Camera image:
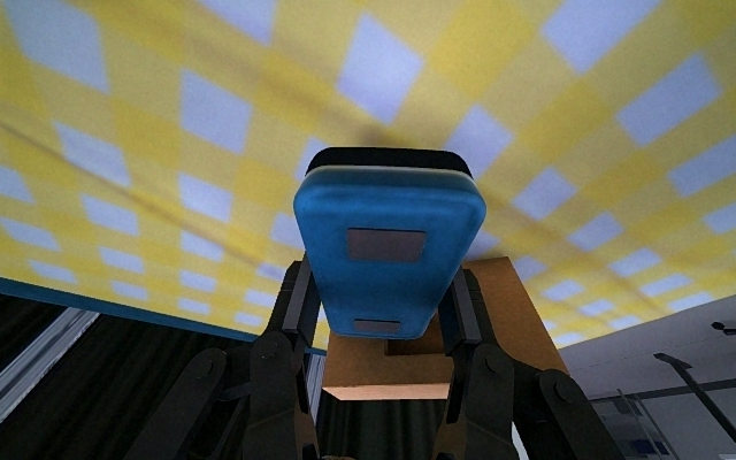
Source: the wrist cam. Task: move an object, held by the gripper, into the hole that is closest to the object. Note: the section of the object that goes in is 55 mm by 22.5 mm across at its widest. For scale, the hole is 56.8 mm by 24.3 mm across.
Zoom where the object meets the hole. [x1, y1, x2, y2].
[160, 60, 530, 430]
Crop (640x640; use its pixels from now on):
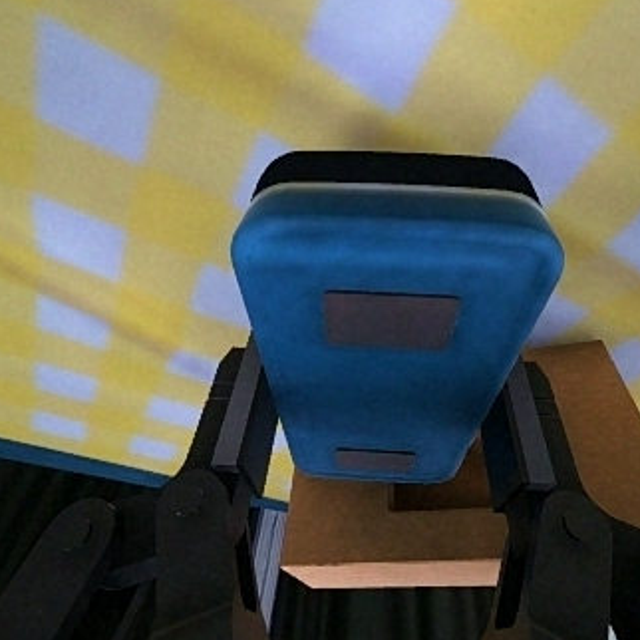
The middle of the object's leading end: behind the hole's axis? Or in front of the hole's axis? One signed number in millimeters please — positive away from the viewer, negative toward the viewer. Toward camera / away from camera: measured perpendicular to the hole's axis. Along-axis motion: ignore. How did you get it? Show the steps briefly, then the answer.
Leading end at (373, 450), hole at (464, 471)
Gap along the axis ≈ 7.5 mm
Pushed straight in, it lands at (377, 458)
Its miss has a component of 39.9 px away from the viewer
Scale that way ≈ 2.71 px/mm
Offset = 39.9 / 2.71 = 14.7 mm
Answer: 14.7
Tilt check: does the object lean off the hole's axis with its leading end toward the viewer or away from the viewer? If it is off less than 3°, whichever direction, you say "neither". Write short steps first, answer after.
Leading end at (373, 450)
50 mm back along its center line: (380, 380)
If it were straight, that would be at (336, 375)
The difference has a component of 15.9 px toward the viewer
At about 2.87 px/mm, that's 15.9 / 2.87 = 5.5 mm
Its rear end leans asin(5.5 / 50) = 6° that way, so its leading end points away from the viewer
Answer: Away
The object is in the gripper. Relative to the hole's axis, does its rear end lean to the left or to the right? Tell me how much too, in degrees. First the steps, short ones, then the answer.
Leading end at (373, 450)
50 mm back along its center line: (380, 380)
If it were straight, that would be at (336, 375)
The difference has a component of 40.5 px to the right
At about 3.5 px/mm, that's 40.5 / 3.5 = 11.6 mm
Its rear end leans asin(11.6 / 50) = 13° that way, so its leading end points to the left
Answer: Right, 13°
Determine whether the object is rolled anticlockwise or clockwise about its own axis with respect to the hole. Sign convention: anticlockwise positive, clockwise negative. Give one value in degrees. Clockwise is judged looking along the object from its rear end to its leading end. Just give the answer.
-2
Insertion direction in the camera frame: [0.24, 0.70, 0.67]
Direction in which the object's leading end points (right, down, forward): [-0.01, 0.68, 0.73]
